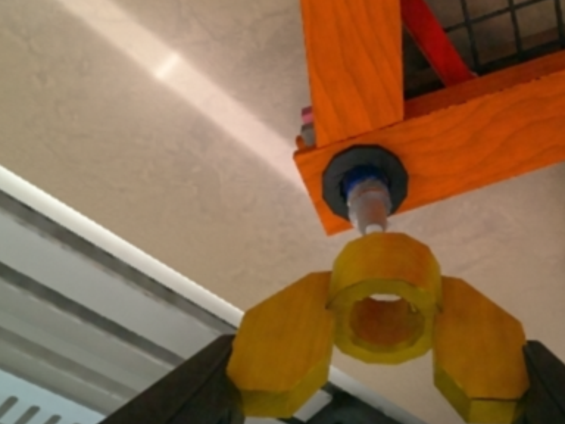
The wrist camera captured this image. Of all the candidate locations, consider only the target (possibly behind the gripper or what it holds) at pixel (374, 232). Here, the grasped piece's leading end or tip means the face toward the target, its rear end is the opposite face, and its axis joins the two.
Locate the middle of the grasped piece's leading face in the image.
(386, 273)

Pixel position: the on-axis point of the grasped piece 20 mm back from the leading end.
(382, 351)

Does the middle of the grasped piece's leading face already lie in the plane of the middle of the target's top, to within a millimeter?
No

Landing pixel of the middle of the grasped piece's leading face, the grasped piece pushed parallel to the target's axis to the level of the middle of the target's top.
(374, 211)

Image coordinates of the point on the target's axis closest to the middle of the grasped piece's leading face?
(385, 297)

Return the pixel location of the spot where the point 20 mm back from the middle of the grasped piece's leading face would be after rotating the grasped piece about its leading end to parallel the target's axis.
(400, 345)

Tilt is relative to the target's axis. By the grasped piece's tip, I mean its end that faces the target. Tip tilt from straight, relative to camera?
2° toward the camera.

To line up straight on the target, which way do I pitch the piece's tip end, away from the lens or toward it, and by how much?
Away from the lens, 2°

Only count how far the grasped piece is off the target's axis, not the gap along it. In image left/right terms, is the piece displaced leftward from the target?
No

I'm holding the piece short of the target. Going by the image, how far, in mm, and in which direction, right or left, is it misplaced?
1 mm, right

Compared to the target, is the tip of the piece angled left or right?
Right.

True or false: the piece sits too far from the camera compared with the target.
False
